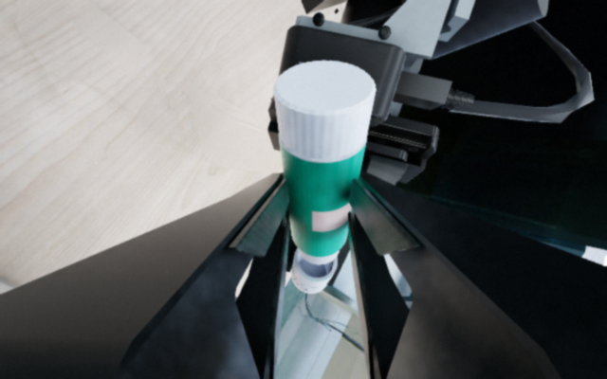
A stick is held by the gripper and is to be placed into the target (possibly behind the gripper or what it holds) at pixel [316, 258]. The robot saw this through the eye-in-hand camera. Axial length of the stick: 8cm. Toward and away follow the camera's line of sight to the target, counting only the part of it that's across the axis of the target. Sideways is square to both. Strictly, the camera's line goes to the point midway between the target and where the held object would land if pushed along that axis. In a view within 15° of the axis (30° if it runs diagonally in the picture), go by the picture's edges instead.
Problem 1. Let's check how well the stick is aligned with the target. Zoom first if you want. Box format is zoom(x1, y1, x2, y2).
zoom(260, 150, 460, 350)
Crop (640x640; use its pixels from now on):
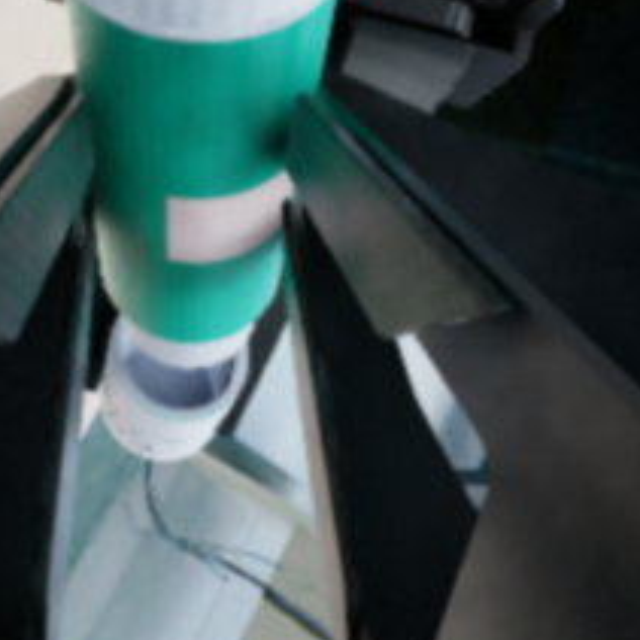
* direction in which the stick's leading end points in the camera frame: [0.03, 0.63, 0.78]
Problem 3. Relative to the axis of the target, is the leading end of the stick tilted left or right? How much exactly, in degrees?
right, 8 deg
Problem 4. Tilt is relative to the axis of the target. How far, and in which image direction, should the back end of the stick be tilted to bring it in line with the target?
8° to the right
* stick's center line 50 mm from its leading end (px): (196, 69)
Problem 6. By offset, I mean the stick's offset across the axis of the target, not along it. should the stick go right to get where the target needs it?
yes
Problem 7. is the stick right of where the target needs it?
no
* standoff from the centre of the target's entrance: 27.3 mm
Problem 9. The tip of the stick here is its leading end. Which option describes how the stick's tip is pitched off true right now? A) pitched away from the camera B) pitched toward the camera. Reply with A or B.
B
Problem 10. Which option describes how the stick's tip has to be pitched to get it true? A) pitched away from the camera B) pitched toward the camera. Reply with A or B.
A
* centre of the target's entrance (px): (180, 348)
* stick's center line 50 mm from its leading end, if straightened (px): (261, 100)
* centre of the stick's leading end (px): (188, 303)
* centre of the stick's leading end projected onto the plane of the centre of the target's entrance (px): (166, 364)
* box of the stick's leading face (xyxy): [121, 245, 256, 367]
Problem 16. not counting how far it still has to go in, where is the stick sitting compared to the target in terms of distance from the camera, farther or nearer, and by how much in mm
nearer, 3.6 mm
